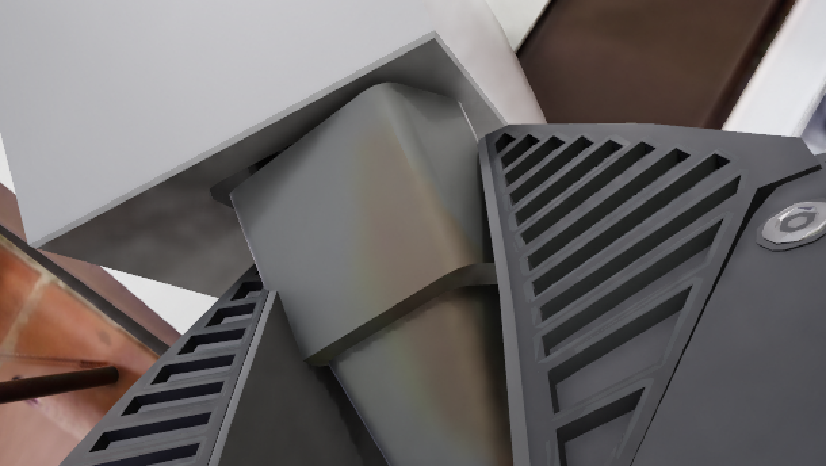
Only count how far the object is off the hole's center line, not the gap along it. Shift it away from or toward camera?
Away
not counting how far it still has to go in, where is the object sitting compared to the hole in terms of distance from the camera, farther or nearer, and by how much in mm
nearer, 5 mm
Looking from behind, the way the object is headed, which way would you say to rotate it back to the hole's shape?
Clockwise.
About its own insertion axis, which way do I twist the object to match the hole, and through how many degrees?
Clockwise, through 16 degrees.
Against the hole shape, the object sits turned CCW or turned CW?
CCW
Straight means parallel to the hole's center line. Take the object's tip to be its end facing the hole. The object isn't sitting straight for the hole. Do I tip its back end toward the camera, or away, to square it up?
Toward
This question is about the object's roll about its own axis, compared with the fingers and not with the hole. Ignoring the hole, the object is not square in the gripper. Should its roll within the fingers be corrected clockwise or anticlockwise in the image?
Clockwise
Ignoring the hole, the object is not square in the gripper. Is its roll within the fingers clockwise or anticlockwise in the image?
Anticlockwise
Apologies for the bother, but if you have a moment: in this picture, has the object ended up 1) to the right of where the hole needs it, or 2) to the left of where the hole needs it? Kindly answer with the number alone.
1
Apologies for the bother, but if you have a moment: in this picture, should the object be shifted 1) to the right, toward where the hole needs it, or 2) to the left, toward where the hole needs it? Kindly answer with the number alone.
2
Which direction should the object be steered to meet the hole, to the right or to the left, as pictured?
It should be steered to the left.
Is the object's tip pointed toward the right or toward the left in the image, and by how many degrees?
Toward the left, 3°
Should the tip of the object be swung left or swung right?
It should be swung right.
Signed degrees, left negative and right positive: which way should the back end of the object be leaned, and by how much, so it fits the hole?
-3°
